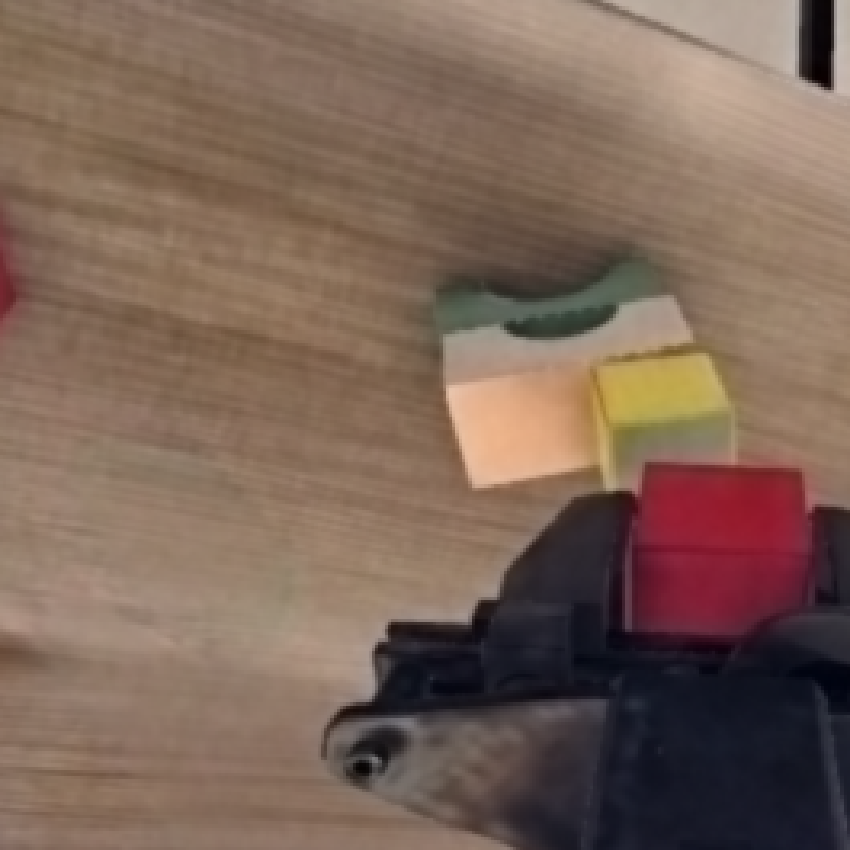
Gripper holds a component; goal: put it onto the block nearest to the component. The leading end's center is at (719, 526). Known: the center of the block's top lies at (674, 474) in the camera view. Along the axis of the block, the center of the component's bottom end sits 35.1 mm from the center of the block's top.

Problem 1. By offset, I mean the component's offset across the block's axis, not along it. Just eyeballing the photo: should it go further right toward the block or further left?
It should go further left.

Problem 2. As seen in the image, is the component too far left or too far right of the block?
Too far right

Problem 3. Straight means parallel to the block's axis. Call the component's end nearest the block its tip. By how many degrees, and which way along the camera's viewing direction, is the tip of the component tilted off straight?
7° away from the camera

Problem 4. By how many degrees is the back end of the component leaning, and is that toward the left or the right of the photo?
12°, toward the left.

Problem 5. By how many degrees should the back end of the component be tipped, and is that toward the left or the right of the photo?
12°, toward the right.

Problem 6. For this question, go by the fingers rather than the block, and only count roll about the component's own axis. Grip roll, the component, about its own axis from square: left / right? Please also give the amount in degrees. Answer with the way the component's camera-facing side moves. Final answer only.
0°

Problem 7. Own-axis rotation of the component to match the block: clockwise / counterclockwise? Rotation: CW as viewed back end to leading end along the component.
Counterclockwise

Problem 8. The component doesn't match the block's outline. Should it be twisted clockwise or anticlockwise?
anticlockwise

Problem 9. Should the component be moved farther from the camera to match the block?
Yes

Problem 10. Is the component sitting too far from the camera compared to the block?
No
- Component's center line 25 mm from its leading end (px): (718, 601)
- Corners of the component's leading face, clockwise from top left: (643, 459), (803, 467), (790, 588), (642, 581)
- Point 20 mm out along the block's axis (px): (691, 524)
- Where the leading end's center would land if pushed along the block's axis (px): (685, 437)
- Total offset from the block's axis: 0.0098 m
